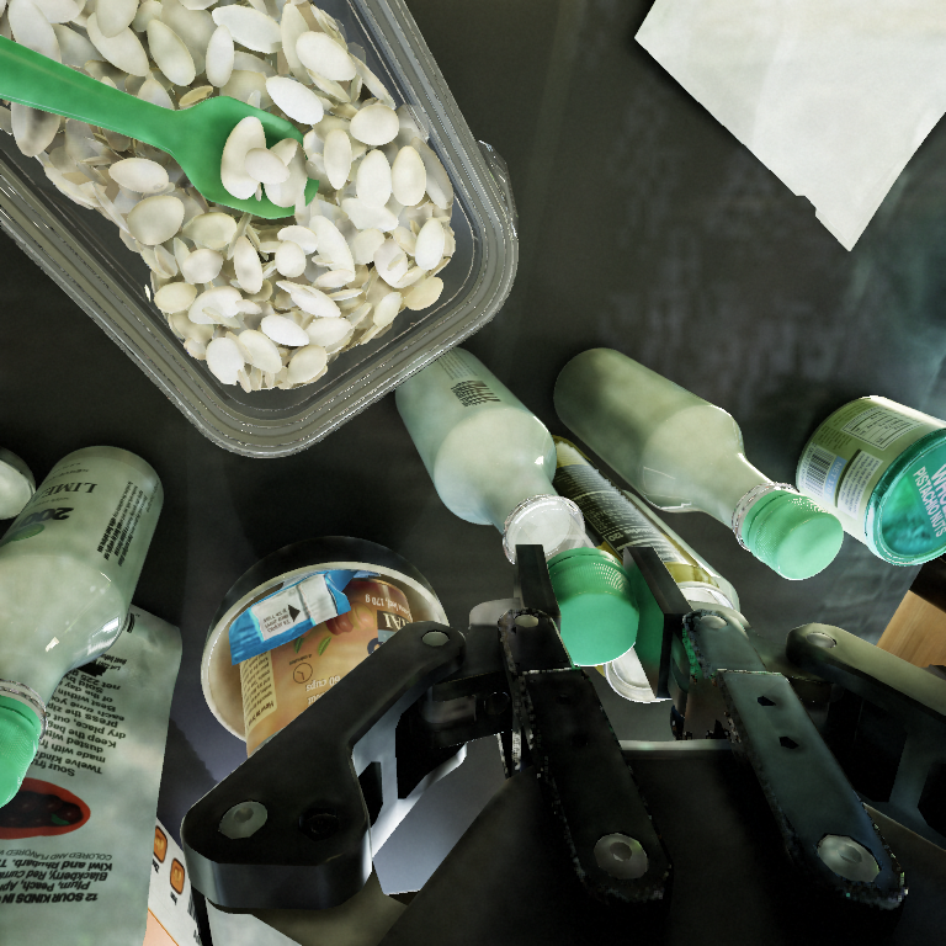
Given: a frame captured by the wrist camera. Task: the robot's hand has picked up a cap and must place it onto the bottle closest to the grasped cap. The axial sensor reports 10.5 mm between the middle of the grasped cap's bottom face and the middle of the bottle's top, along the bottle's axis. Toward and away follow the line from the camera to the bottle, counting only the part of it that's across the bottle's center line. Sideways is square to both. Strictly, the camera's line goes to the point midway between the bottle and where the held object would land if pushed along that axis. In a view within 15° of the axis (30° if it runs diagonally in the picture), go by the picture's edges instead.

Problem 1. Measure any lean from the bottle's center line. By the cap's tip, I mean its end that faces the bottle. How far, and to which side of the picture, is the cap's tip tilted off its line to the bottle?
14° to the right

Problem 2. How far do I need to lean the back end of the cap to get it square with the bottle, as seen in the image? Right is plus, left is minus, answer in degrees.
14°

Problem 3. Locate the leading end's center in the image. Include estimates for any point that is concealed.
[580, 585]

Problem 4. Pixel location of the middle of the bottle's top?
[565, 564]

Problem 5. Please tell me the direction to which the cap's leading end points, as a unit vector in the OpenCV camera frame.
[0.00, -0.46, 0.89]

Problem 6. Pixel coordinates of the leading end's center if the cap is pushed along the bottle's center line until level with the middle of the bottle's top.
[565, 563]

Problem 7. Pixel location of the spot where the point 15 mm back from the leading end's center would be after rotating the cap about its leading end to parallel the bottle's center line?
[605, 619]
